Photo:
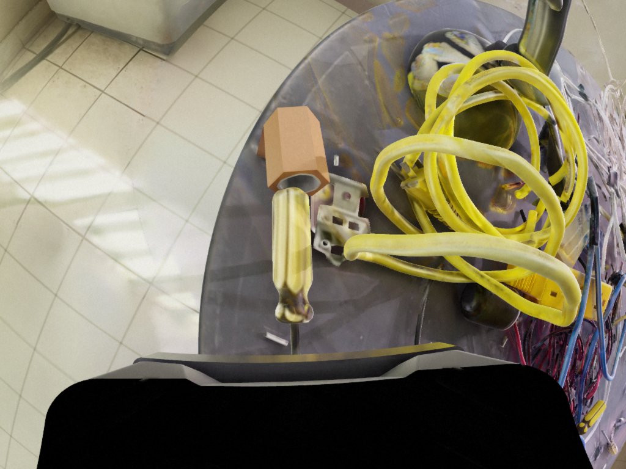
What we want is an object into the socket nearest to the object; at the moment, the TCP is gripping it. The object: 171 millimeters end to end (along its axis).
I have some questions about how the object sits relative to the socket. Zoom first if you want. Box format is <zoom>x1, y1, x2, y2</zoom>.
<zoom>200, 130, 380, 310</zoom>
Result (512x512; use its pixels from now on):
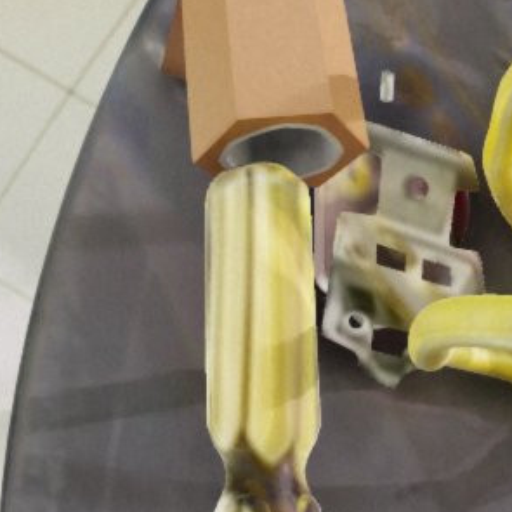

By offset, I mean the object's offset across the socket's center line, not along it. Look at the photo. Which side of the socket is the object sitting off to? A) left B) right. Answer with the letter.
A

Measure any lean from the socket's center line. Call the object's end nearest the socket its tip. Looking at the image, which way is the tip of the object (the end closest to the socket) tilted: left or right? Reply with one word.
right

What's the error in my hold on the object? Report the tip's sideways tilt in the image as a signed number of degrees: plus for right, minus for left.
4°

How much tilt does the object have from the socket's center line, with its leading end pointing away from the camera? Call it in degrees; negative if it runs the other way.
-1

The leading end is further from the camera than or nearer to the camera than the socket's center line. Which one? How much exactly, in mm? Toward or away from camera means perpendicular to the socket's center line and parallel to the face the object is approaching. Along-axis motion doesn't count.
nearer, 0.3 mm

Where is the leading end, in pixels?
(257, 172)

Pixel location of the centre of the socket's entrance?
(281, 155)

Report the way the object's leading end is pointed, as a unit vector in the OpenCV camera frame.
[-0.05, -0.95, 0.32]

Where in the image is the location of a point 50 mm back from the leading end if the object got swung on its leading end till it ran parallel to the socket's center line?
(289, 452)

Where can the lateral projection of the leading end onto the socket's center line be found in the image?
(283, 170)

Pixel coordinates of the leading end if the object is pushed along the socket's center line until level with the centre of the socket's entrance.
(255, 158)
